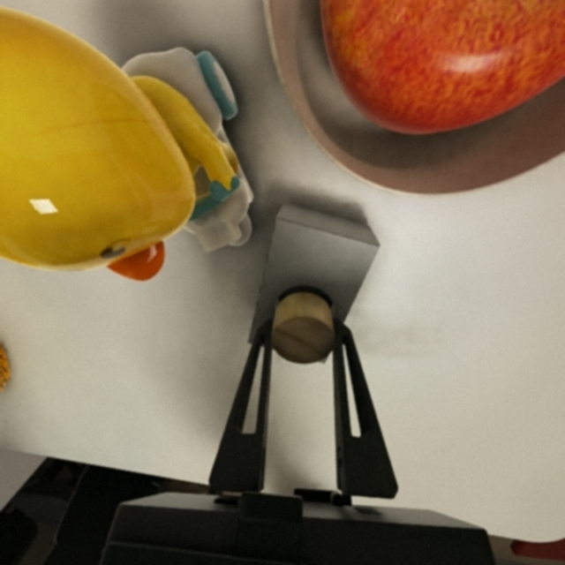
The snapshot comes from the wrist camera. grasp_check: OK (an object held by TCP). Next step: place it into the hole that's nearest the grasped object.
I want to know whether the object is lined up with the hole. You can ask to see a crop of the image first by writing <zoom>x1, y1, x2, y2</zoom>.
<zoom>250, 220, 380, 350</zoom>
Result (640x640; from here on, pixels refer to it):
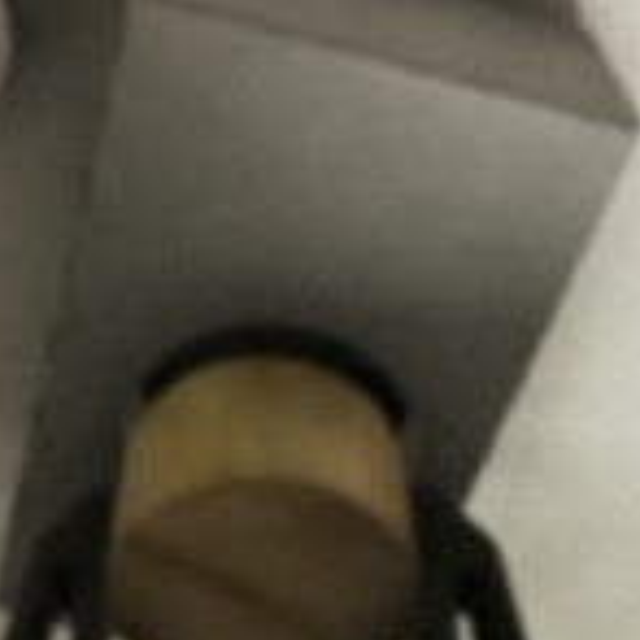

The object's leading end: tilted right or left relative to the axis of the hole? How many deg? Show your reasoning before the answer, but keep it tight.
Leading end at (262, 472)
20 mm back along its center line: (261, 592)
If it were straight, that would be at (250, 591)
The difference has a component of 11.6 px right
At about 9.94 px/mm, that's 11.6 / 9.94 = 1.2 mm
Its rear end leans asin(1.2 / 20) = 3° that way, so its leading end points left
So: left, 3°

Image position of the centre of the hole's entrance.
(268, 448)

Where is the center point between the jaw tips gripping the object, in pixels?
(263, 508)

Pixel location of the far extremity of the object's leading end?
(252, 575)

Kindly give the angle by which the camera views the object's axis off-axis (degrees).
37°

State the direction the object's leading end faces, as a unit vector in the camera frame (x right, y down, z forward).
[0.07, -0.50, 0.87]

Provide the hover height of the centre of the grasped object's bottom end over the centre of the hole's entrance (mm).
4.9 mm

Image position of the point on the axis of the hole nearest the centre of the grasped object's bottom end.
(266, 473)

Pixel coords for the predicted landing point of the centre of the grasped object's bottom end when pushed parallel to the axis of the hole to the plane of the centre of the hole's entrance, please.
(264, 447)
